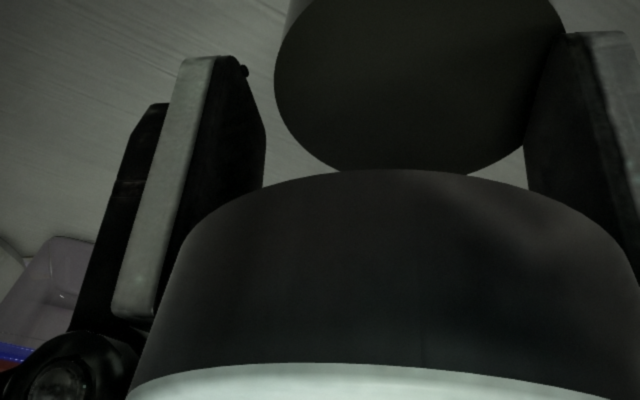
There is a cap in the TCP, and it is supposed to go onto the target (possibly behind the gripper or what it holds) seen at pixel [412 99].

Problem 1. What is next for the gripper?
Tilt the cap's tail end 4 deg farther from the camera, pivoting on its leading end. Move the cap 3.6 mm right and 3.1 mm farther from the camera. Then push it straight on.
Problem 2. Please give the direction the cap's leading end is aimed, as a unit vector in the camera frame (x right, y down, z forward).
[0.10, -0.78, 0.62]
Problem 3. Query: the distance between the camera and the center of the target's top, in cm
6.6 cm
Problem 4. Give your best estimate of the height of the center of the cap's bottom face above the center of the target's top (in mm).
33.1 mm
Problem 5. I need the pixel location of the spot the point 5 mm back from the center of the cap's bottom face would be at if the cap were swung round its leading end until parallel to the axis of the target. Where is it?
(386, 364)
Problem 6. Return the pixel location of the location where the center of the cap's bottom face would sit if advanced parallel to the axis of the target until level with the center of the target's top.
(386, 84)
